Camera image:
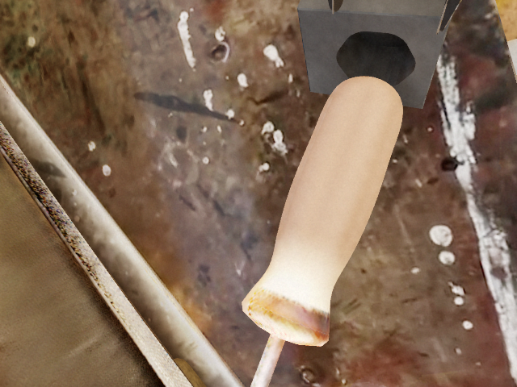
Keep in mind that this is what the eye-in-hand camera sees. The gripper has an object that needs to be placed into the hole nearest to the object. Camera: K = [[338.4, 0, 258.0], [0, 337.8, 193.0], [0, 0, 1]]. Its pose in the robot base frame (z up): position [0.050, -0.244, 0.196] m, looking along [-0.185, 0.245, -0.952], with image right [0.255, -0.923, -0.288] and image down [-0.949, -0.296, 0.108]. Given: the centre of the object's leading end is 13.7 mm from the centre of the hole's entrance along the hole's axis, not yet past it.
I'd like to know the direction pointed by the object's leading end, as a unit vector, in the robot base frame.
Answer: [0.90, -0.03, -0.44]

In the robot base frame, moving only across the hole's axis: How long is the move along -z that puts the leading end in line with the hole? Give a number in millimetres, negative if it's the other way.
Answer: -1.6

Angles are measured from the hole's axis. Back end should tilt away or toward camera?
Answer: toward

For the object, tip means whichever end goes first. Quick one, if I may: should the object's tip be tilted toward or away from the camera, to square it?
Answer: Away

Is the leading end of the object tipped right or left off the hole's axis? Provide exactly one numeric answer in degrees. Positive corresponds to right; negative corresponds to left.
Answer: 2

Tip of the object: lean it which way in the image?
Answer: Left

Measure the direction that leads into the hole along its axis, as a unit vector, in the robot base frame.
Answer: [0.88, 0.00, -0.48]

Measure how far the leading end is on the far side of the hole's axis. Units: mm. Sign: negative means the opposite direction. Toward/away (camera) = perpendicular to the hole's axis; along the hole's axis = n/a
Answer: 1.7

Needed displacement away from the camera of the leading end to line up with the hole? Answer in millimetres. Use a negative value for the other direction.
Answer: -1.7
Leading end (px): x=370, y=91
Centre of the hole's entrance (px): x=374, y=61
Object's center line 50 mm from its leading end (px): x=331, y=196
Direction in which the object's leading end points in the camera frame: [0.38, -0.89, 0.25]
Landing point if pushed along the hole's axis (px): x=378, y=66
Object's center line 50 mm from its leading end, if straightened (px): x=335, y=196
